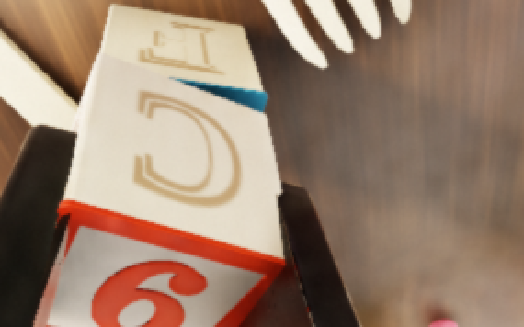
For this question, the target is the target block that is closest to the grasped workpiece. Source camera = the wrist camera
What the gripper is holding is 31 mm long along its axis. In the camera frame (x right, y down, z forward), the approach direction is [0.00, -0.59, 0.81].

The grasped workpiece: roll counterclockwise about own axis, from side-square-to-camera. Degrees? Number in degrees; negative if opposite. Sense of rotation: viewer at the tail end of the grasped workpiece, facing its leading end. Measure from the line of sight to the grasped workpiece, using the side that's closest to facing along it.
-17
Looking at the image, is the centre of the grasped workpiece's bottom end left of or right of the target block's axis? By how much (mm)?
left, 2.8 mm
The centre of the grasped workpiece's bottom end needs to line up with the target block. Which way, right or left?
right
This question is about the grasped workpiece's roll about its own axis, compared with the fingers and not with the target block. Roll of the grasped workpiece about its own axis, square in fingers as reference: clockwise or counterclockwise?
clockwise
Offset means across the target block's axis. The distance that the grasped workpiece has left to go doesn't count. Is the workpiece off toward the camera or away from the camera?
toward the camera
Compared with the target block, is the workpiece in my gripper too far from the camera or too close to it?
It's too close to the camera.
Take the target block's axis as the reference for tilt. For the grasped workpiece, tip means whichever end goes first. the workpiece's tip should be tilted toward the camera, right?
no
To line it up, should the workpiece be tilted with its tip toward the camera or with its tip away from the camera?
Tilt it 7° with its tip away from the camera.
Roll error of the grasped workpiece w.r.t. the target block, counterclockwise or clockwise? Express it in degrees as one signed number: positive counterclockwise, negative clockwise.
-13
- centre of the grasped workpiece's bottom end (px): (152, 148)
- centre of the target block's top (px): (168, 151)
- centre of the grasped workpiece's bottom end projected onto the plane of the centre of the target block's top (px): (153, 140)
